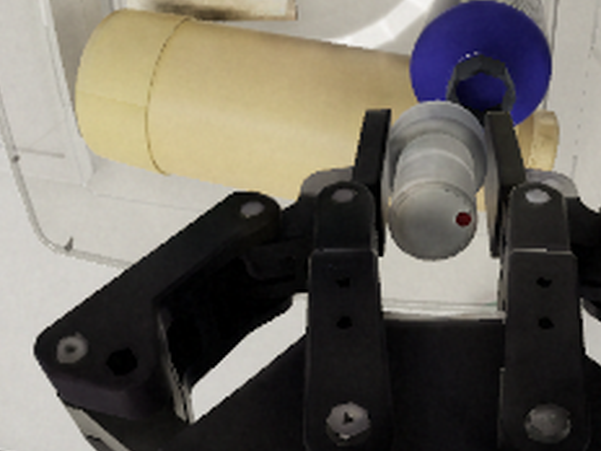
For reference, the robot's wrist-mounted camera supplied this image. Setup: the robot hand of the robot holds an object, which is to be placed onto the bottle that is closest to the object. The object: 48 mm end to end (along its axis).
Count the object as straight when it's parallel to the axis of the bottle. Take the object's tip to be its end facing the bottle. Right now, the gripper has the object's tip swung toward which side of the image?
Left
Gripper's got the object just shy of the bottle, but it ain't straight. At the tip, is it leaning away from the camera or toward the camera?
Away
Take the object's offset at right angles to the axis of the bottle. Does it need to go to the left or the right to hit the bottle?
right
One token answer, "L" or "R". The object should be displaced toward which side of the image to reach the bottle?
R
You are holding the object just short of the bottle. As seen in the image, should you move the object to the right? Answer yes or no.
Yes
